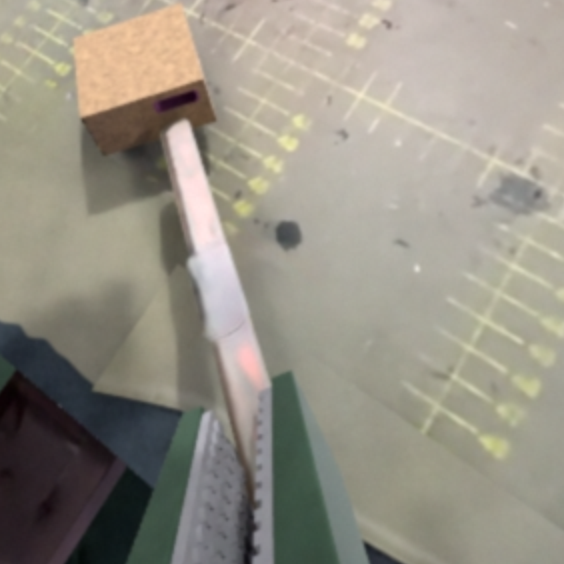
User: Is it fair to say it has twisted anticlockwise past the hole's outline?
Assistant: Yes
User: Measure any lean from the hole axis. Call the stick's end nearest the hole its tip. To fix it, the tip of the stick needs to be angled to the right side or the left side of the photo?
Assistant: It needs to be angled to the right side.
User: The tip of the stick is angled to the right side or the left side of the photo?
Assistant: It is angled to the left side.
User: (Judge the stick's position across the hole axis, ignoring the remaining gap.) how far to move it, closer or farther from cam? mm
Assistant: closer, 5 mm
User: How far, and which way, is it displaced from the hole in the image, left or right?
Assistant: 3 mm left
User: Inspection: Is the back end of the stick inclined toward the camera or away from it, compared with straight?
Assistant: The back end is inclined 6° toward the camera.
